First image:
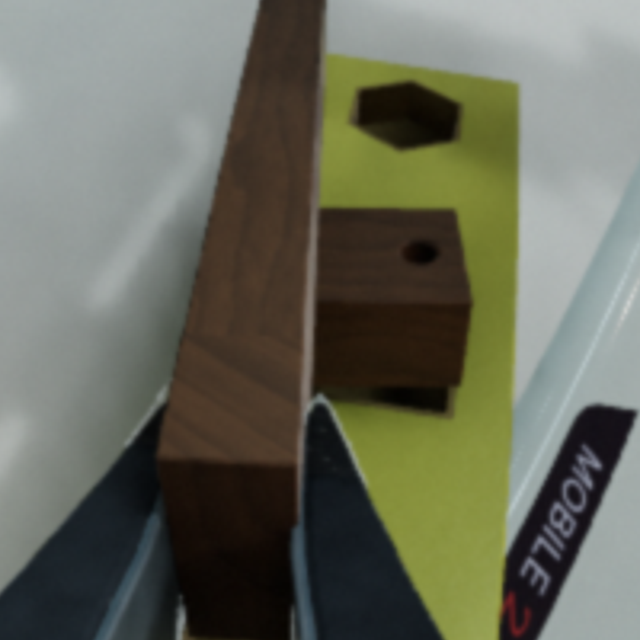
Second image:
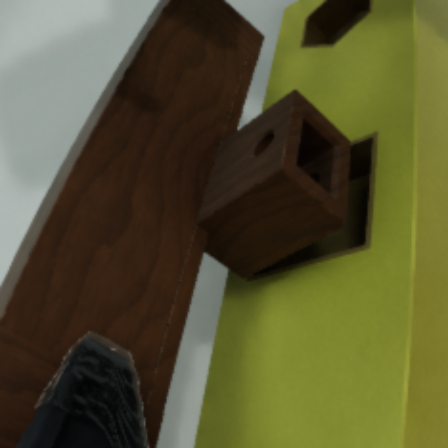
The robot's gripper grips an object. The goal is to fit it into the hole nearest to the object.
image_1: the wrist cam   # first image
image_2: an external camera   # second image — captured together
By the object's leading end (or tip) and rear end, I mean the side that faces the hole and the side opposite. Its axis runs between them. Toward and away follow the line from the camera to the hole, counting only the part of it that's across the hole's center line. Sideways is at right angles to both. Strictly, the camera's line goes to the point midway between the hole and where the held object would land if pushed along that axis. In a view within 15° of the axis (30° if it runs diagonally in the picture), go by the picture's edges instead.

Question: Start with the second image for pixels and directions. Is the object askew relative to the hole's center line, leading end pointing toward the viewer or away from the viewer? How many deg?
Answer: Toward, 8°
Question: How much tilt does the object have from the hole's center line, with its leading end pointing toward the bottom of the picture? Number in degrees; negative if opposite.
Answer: 2
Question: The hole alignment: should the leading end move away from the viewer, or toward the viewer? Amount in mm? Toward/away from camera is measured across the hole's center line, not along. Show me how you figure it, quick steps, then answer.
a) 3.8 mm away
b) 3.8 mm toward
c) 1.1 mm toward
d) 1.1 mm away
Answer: The second image: leading end at (297, 210), hole at (311, 207)
The first image: leading end at (369, 335), hole at (364, 336)
Let g be the gap along the axis, d the offset away from the second image's camera, and s the offset downward in the second image
s ≈ 2.6 mm
In the second image it looks 2.1 mm out along the axis: 0.79 g + 0.61 d - 0.01 s = 2.1
In the first image it looks 0.9 mm across the axis (right is positive): -0.71 d - 0.7 s = 0.9
Solving: g = 5.6 mm, d = -3.8 mm
Answer: a
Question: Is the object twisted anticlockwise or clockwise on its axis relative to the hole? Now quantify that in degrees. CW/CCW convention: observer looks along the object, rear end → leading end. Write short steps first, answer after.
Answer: Across its leading end, its midline runs from (251, 236) to (349, 180)
Matched to the hole, that would run from (253, 229) to (348, 188)
So it's rolled about 9° anticlockwise
Answer: Anticlockwise, 9°
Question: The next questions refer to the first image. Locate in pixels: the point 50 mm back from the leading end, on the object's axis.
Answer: (380, 98)
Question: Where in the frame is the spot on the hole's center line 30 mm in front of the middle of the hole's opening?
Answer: (380, 225)
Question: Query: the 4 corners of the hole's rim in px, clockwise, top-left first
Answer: (292, 267), (458, 294), (446, 413), (259, 380)
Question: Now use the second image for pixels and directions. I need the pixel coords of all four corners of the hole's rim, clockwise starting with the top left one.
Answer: (269, 178), (372, 136), (365, 244), (251, 276)
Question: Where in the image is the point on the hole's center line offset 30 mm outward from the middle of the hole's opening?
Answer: (226, 142)
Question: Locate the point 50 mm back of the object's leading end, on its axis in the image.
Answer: (133, 77)
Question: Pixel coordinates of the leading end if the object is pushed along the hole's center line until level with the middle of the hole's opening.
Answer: (312, 221)
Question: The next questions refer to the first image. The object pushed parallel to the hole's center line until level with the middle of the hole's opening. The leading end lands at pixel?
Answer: (366, 355)
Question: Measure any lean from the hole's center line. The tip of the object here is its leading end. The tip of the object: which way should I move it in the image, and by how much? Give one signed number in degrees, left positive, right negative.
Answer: 4°
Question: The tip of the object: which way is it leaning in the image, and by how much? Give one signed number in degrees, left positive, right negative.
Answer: -4°
